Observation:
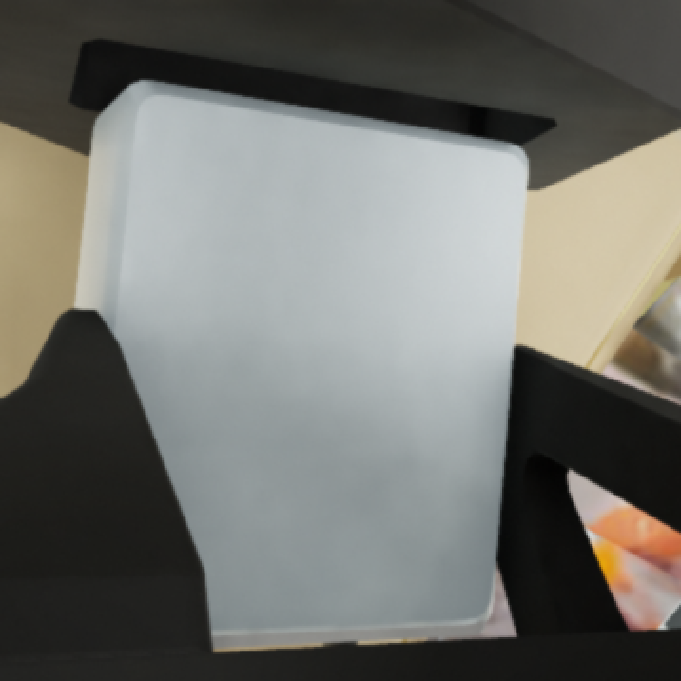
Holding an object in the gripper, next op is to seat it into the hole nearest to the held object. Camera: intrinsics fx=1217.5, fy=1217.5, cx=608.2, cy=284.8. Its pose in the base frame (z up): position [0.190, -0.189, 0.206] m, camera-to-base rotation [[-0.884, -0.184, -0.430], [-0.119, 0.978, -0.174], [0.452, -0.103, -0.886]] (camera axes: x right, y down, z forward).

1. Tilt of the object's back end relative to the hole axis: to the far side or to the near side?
Far side
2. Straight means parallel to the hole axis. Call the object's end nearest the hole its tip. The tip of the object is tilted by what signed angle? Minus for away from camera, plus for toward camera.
+4°
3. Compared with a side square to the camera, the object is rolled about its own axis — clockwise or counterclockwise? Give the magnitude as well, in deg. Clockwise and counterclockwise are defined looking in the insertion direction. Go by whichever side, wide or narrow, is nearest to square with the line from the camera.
Clockwise, 16°
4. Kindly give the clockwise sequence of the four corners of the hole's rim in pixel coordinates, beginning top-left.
[83, 35], [566, 121], [476, 169], [67, 107]
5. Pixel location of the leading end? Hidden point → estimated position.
[317, 122]
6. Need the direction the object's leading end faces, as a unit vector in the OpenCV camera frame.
[0.08, -0.99, 0.07]
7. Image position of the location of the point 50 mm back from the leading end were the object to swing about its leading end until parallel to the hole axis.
[282, 556]
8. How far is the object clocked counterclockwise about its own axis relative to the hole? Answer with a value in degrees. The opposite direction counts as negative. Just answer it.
-4
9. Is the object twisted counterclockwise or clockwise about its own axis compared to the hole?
Clockwise
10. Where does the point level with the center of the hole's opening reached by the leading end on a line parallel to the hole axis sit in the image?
[318, 113]
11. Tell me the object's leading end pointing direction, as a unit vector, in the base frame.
[0.09, -0.99, 0.08]
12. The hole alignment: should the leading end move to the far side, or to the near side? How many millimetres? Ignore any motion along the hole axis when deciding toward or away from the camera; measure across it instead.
Far side, 0.4 mm
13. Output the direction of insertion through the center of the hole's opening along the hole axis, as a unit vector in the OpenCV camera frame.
[0.05, -0.99, 0.14]
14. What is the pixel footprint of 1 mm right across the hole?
8.8
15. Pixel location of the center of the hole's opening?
[313, 114]
